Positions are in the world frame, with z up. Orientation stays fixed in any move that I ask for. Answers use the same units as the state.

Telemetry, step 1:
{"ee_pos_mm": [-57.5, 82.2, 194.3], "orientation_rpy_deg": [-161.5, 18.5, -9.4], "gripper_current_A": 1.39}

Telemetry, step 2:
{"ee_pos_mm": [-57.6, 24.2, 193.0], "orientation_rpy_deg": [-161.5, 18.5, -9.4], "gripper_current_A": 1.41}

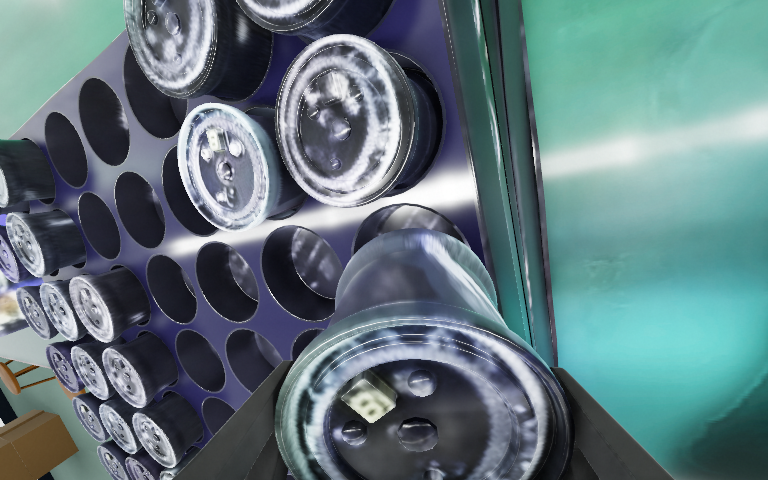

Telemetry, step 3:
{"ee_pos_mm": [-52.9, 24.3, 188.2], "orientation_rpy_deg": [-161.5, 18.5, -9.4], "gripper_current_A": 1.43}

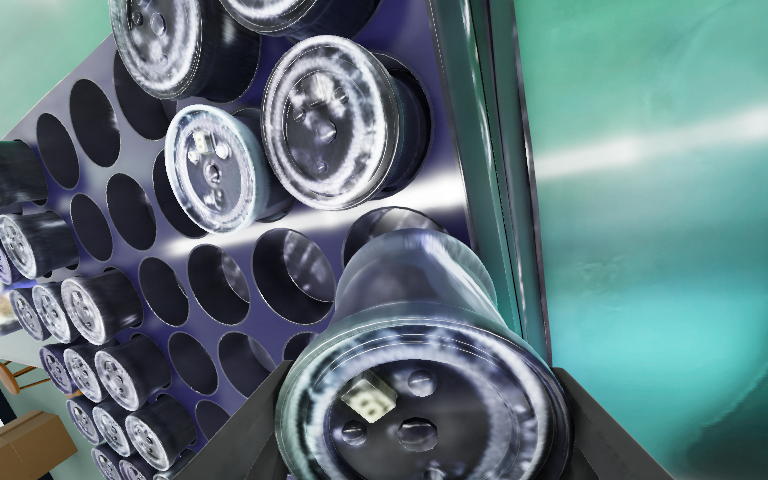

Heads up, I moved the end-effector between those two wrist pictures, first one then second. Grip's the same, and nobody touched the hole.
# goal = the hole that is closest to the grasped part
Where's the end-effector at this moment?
[-52.9, 24.3, 188.2]
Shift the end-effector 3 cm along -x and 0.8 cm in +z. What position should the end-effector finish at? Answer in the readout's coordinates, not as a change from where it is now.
[-82.9, 24.3, 196.2]
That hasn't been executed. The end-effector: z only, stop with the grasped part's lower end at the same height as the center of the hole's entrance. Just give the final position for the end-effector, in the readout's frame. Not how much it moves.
[-52.9, 24.3, 157.5]
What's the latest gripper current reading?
1.43 A
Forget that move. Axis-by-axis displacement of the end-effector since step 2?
[4.7, 0.1, -4.8]
